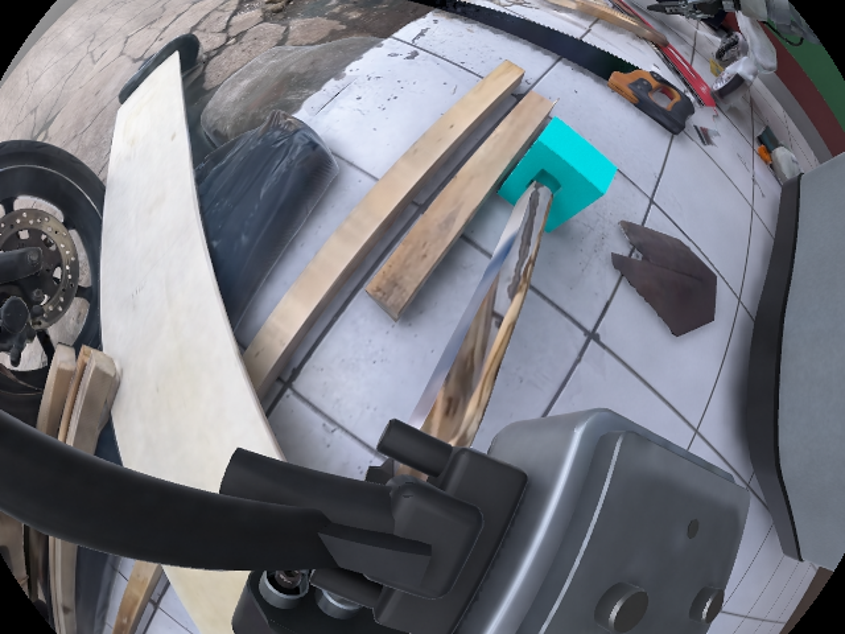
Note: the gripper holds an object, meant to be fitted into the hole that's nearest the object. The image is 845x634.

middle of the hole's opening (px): (544, 186)
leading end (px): (535, 198)
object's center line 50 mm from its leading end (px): (520, 242)
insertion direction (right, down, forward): [0.58, -0.80, 0.15]
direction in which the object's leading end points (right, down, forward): [0.42, -0.83, 0.35]
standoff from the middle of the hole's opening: 14.9 mm
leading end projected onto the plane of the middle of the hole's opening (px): (543, 186)
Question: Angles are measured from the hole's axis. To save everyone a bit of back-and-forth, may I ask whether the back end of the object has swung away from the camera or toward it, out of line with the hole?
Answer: Toward
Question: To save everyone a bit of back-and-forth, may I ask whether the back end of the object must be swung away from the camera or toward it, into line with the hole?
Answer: Away
